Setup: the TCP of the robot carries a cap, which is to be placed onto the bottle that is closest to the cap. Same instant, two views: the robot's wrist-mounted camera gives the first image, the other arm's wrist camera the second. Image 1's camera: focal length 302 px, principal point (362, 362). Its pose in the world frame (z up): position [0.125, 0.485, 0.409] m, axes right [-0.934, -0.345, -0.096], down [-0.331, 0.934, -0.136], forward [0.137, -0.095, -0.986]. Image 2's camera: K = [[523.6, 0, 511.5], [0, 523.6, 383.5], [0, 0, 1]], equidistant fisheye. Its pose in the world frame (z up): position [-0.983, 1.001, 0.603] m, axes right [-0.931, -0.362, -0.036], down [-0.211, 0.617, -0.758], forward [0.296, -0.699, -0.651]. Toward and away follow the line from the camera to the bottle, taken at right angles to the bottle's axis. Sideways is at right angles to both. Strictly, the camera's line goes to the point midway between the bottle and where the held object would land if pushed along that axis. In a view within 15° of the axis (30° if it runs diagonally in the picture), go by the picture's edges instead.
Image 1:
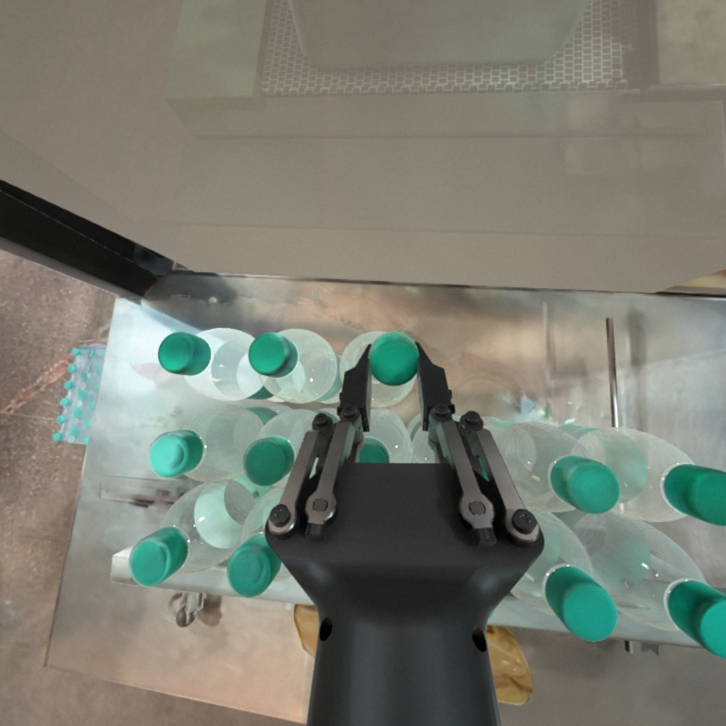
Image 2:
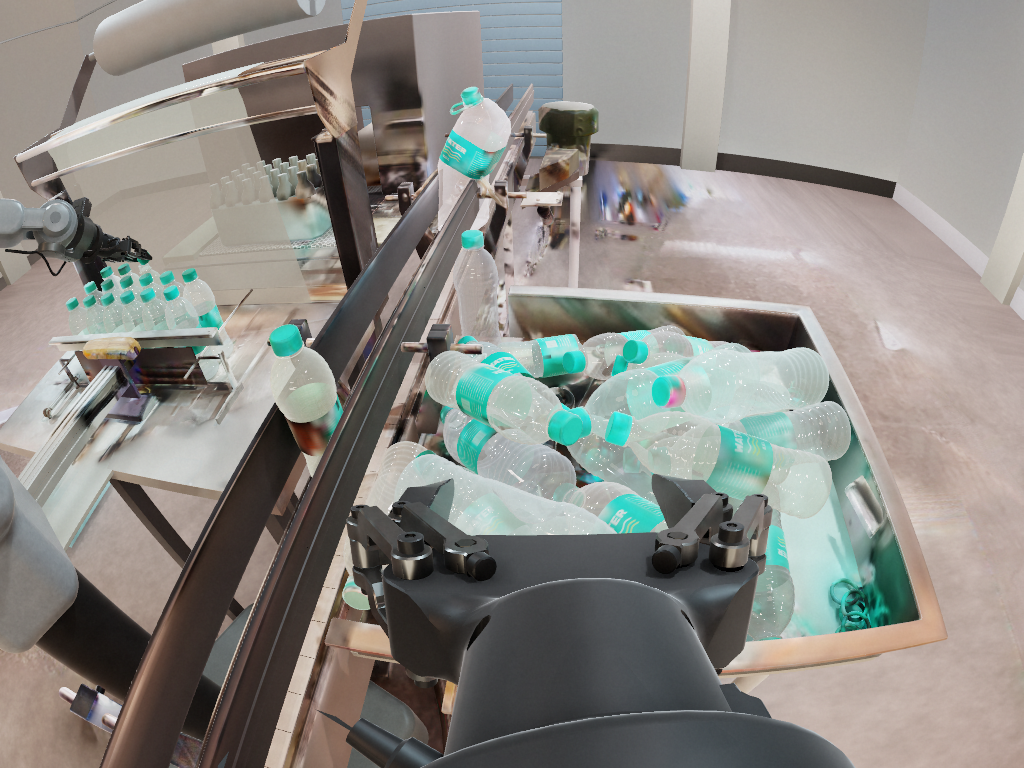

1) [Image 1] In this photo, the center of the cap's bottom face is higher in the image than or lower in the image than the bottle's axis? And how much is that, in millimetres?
0 mm
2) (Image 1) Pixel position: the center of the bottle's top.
(373, 358)
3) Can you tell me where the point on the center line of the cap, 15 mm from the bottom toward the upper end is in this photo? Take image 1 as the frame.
(393, 361)
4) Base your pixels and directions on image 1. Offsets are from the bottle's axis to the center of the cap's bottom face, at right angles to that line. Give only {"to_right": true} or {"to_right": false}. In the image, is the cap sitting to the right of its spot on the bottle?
{"to_right": true}
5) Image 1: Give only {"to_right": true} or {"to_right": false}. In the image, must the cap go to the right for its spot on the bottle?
{"to_right": false}
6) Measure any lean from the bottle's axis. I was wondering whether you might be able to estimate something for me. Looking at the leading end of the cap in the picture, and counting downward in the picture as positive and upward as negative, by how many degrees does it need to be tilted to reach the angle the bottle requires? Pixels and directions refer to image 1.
+23°
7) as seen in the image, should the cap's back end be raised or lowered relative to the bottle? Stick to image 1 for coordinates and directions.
it should be raised.
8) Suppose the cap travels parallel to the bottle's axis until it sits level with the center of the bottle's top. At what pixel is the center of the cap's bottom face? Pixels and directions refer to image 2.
(147, 263)
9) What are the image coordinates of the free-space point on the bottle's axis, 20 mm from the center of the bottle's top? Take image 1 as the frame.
(371, 353)
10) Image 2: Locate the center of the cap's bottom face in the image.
(145, 260)
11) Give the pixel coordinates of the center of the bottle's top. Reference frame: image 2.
(143, 264)
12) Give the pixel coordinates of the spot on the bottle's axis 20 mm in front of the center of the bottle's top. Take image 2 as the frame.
(140, 256)
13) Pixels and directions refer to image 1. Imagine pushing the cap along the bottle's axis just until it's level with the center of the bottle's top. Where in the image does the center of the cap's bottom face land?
(393, 357)
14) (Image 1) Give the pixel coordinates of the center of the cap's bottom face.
(393, 355)
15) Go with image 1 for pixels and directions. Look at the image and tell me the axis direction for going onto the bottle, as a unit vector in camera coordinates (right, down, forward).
[0.10, 0.14, 0.99]
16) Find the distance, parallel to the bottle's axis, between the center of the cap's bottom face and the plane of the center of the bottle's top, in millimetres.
9 mm
